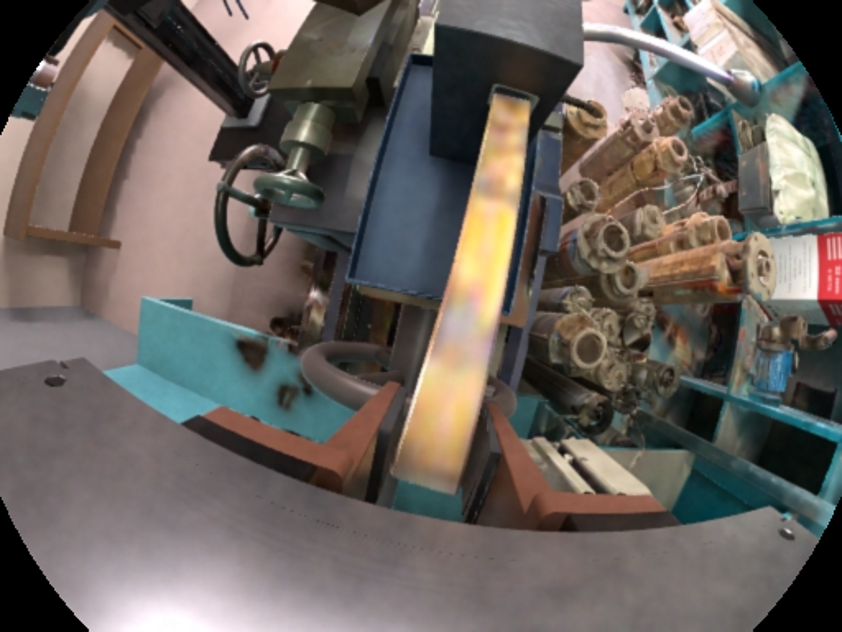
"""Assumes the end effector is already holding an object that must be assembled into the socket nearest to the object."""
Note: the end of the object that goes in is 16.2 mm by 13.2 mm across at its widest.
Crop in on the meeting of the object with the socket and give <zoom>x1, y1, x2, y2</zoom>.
<zoom>430, 80, 600, 250</zoom>
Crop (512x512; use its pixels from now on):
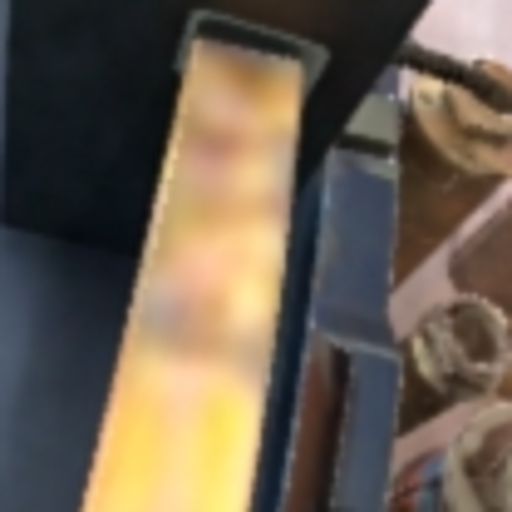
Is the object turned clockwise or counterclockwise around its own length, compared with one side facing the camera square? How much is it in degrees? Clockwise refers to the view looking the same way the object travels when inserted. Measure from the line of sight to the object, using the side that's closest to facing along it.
3° clockwise
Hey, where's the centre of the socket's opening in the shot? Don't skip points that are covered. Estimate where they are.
(249, 60)
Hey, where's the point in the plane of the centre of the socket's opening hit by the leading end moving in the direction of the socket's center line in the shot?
(245, 58)
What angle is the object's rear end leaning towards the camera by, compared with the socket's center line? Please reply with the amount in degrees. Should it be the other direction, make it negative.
+8
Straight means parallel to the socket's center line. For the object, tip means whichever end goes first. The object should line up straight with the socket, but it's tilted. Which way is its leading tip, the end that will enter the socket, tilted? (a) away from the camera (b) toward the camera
a
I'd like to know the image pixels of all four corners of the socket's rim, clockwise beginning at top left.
(201, 14), (321, 51), (292, 103), (182, 70)
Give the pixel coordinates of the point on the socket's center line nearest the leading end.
(246, 77)
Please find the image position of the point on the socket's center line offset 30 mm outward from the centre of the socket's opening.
(218, 231)
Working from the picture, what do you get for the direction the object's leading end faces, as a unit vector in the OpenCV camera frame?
[0.25, -0.96, 0.10]
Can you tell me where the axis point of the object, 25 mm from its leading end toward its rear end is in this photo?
(220, 204)
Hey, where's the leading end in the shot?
(242, 75)
